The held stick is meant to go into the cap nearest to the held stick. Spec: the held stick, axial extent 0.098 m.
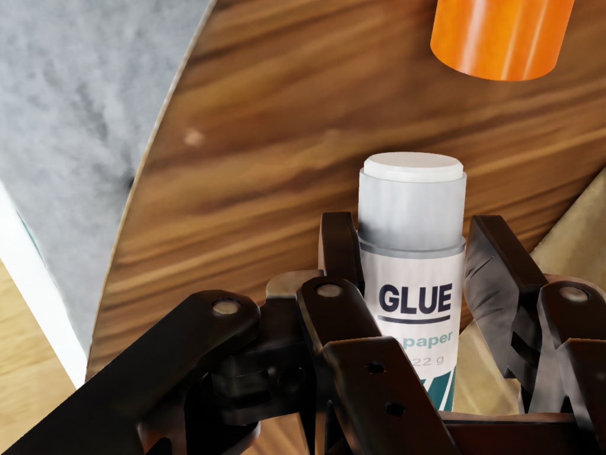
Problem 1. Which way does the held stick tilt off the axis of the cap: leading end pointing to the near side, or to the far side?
far side
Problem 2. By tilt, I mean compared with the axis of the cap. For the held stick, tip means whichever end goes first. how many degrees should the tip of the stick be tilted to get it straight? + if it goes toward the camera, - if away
+22°
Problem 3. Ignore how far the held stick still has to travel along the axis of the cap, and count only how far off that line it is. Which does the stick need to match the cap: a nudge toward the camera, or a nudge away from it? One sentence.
It needs a nudge away from the camera.
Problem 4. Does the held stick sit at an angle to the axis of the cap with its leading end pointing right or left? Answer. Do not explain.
left
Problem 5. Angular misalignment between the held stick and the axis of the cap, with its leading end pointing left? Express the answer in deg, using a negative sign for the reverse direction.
7
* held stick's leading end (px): [413, 158]
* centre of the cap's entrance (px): [492, 52]
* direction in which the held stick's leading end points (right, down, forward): [0.01, -0.96, -0.27]
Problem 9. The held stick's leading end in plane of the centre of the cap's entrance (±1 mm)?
no
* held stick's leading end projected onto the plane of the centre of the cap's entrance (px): [428, 67]
